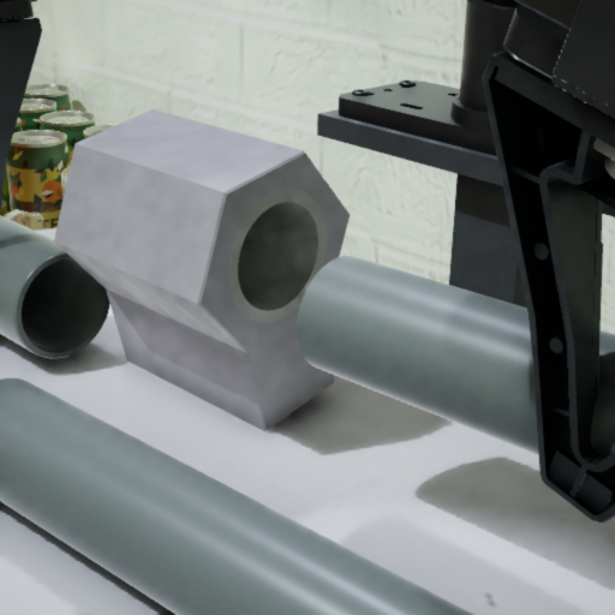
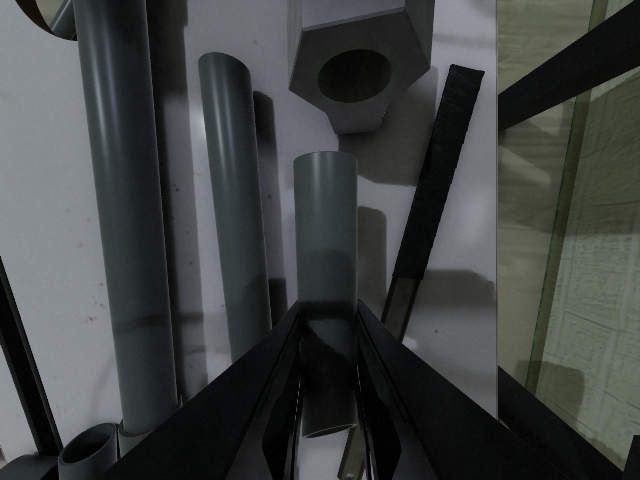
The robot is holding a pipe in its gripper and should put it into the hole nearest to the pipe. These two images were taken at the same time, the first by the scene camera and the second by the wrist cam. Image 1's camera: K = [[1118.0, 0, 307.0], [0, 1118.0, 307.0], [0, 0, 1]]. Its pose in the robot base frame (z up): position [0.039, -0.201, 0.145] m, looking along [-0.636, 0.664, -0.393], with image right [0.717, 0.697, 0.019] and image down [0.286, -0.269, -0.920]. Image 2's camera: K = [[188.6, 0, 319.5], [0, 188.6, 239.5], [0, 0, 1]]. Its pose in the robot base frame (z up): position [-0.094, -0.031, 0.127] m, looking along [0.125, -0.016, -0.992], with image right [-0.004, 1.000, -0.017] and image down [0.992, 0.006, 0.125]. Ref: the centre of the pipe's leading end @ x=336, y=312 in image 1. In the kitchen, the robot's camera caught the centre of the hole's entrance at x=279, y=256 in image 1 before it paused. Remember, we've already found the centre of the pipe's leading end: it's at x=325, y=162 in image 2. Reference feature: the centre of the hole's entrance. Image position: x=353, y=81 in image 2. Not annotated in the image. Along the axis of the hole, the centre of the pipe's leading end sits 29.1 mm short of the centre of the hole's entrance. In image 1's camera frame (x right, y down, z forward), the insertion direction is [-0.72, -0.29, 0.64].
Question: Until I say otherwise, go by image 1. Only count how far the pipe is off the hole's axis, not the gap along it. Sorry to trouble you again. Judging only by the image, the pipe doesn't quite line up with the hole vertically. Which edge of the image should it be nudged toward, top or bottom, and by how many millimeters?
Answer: Top, 7.4 mm
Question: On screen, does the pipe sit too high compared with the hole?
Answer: No
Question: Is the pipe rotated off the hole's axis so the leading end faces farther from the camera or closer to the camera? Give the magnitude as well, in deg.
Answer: 1° closer
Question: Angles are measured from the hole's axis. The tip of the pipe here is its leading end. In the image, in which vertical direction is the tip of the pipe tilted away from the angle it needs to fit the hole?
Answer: Down
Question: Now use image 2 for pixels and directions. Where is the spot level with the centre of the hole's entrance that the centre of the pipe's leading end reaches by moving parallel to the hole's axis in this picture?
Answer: x=325, y=85
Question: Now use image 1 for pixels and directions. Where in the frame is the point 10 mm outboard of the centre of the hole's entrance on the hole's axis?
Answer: x=308, y=267
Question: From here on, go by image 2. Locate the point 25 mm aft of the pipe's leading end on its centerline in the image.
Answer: x=326, y=222
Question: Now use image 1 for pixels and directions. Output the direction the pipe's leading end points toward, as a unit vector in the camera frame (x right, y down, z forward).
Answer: [-0.73, -0.26, 0.63]
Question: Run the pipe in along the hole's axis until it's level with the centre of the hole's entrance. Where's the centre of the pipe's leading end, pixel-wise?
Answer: x=247, y=277
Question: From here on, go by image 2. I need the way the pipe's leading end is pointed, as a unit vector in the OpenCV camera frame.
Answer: [-0.02, -0.99, -0.10]
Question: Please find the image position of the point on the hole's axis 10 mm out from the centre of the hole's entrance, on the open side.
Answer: x=352, y=109
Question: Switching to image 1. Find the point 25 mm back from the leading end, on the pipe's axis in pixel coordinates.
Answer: x=425, y=343
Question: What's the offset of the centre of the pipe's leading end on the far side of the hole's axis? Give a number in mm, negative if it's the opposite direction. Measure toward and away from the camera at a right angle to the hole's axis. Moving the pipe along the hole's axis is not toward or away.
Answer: -8.1
